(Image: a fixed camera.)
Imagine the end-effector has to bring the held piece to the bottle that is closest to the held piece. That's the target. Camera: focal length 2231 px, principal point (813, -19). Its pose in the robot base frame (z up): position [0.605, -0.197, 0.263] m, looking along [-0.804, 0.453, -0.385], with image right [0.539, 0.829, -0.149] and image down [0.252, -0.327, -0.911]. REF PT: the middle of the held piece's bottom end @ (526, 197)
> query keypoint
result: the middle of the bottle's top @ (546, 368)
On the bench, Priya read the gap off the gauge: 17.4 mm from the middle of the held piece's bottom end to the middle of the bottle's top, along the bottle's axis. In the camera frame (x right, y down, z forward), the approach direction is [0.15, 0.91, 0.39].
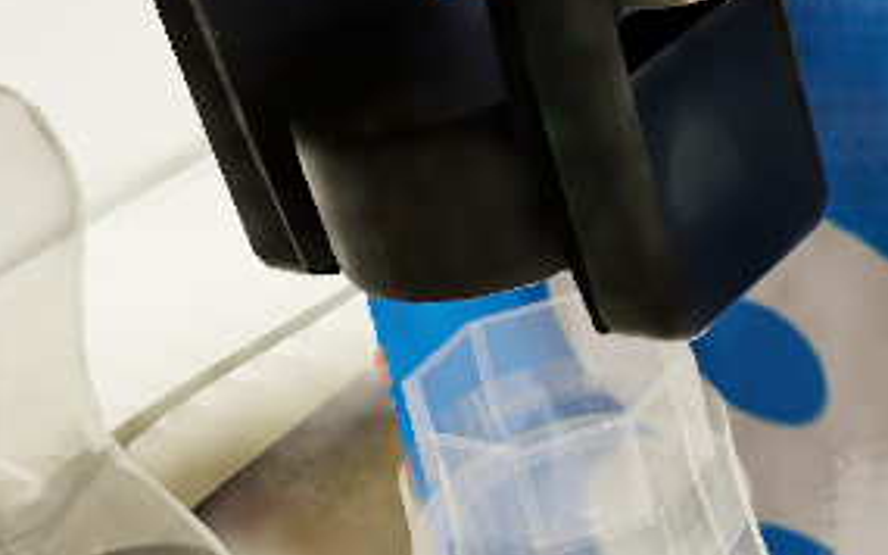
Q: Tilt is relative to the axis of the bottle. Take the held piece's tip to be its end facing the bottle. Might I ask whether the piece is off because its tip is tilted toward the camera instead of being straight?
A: Yes

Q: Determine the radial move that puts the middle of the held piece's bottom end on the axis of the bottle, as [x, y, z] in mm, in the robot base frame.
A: [-3.9, -0.2, 0.0]

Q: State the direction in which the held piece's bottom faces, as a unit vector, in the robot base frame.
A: [0.08, 0.10, -0.99]

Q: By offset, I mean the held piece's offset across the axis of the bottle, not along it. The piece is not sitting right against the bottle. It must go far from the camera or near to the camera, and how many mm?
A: Far from the camera, by 3.6 mm.

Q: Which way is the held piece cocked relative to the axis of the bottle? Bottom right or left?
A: right

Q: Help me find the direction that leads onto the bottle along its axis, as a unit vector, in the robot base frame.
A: [0.00, 0.00, -1.00]

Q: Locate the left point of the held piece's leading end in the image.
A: (339, 263)

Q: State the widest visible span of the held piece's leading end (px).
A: 392 px

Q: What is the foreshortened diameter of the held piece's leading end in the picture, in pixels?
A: 160 px

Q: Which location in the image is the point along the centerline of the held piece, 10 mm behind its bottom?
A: (484, 84)

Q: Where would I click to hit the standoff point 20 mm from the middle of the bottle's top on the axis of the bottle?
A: (496, 152)

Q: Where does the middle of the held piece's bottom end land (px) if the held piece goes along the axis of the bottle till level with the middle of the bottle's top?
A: (569, 386)

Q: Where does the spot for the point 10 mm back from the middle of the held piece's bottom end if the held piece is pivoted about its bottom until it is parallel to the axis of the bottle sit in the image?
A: (500, 81)
